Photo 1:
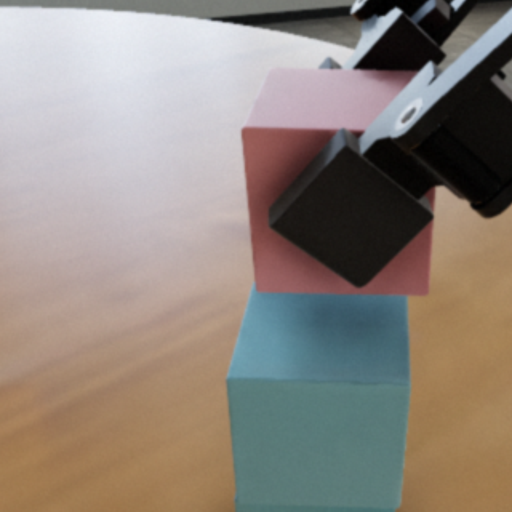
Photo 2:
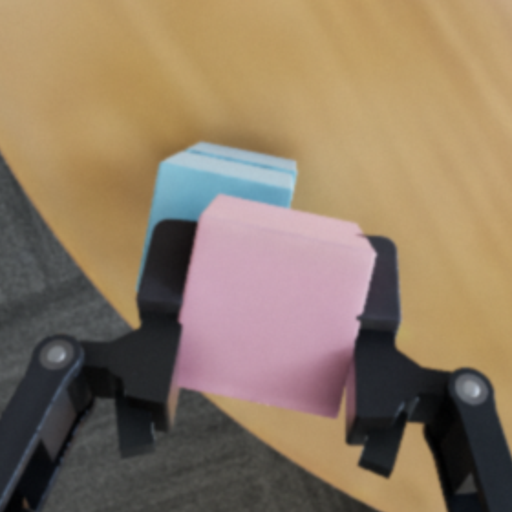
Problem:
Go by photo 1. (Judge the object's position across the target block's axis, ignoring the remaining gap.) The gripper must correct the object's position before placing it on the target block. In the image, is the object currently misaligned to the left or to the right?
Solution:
To the right

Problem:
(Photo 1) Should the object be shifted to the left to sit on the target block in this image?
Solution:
Yes

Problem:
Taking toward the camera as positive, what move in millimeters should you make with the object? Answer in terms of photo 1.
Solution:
14.2 mm

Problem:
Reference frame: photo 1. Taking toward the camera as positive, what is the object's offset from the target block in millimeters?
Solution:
-14.2 mm

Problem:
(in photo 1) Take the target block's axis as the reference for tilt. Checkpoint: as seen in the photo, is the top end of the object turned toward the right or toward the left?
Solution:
left

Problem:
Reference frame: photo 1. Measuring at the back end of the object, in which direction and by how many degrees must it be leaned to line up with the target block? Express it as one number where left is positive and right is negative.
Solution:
-2°
